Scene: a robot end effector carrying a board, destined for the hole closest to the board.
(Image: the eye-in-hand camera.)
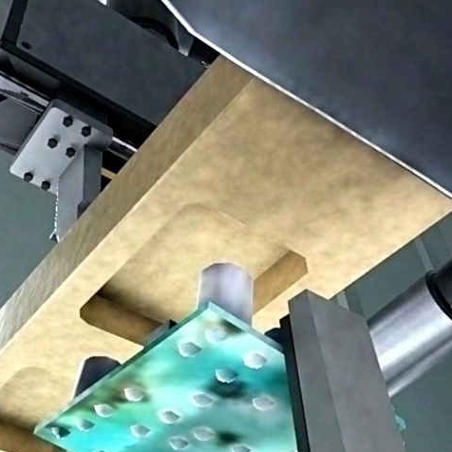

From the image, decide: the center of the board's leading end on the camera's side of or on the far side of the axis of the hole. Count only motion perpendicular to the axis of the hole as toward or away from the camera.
Camera's side

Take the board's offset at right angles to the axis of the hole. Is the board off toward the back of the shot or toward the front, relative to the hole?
Toward the front

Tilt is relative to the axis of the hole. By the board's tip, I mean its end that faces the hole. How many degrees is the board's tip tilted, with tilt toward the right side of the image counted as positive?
7°

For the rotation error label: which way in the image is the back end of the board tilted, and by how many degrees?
Left, 7°

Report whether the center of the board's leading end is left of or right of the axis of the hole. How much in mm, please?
Right, 3 mm

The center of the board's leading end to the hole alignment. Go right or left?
Left

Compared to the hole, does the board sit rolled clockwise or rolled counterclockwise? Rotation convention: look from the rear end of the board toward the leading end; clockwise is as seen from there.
Clockwise

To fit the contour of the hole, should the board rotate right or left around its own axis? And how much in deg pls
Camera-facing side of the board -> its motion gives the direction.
Left, 2°

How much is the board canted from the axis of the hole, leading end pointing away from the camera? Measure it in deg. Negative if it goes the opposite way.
2
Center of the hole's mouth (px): (190,292)
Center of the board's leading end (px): (208,356)
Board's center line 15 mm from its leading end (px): (203,424)
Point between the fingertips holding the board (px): (202,390)
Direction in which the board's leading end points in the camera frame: [0.14, -0.69, 0.71]
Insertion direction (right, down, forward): [0.01, -0.71, 0.71]
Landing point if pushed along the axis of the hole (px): (200,240)
